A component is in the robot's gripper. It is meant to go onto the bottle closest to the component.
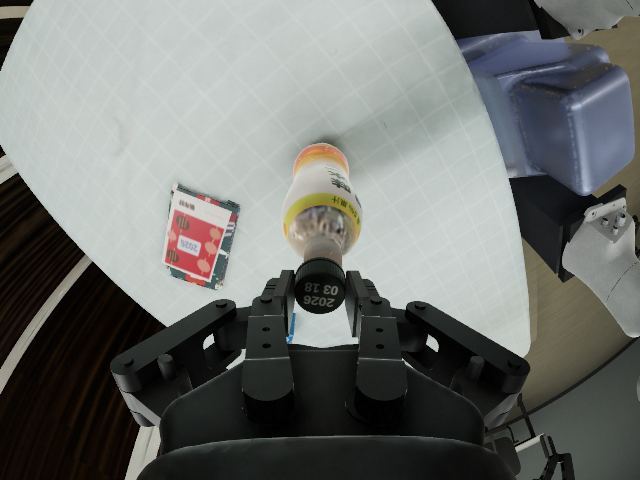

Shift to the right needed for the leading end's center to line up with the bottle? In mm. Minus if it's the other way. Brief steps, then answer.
Leading end at [320, 279], bottle at [322, 267]
Gap along the axis ≈ 11.7 mm
Pushed straight on, it lands at [319, 267]
Its miss has a component of 3.1 px to the left
Scale that way ≈ 1.58 px/mm
Offset = 3.1 / 1.58 = 2.0 mm
=> 2.0
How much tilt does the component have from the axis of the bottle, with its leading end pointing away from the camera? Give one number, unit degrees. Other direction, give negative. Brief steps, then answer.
If it were straight, the component would be seen about 41° from end-on
It's seen about 32° from end-on
Its tail end leans 41 - 32 = 9° nearer to the camera, so its leading end points further from the camera
=> 9
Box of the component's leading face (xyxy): [294, 256, 345, 299]
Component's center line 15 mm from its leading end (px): [320, 293]
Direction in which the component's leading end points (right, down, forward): [0.00, -0.41, 0.91]
